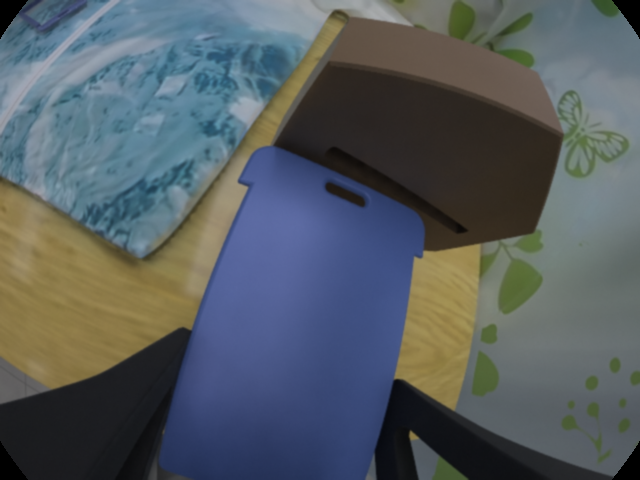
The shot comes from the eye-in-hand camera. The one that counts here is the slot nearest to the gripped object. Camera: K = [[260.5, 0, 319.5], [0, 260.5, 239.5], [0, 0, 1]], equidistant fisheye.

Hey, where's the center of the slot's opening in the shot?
(409,197)
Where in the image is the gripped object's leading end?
(349,179)
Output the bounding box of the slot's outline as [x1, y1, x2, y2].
[322, 145, 469, 234]
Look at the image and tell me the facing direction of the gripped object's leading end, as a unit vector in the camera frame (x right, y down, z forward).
[0.25, -0.88, 0.41]
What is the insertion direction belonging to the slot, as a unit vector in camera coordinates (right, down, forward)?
[0.25, -0.92, 0.29]
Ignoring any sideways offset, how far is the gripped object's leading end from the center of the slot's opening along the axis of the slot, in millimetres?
2.3 mm
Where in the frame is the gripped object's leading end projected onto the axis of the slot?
(409,202)
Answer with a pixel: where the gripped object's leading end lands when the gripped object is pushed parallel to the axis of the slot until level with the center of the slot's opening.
(350,174)
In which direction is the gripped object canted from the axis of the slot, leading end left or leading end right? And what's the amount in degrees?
Left, 1°
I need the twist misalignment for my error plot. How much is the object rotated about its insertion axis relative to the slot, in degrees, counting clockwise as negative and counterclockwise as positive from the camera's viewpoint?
8°
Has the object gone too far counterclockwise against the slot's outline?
Yes
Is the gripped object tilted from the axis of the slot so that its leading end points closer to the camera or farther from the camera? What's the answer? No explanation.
Farther
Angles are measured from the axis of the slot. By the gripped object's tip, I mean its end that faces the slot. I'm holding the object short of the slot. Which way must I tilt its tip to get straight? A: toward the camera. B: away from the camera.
A
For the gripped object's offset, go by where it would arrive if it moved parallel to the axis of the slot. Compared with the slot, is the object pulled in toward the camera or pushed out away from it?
Pulled in
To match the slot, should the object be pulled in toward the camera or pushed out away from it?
Pushed out
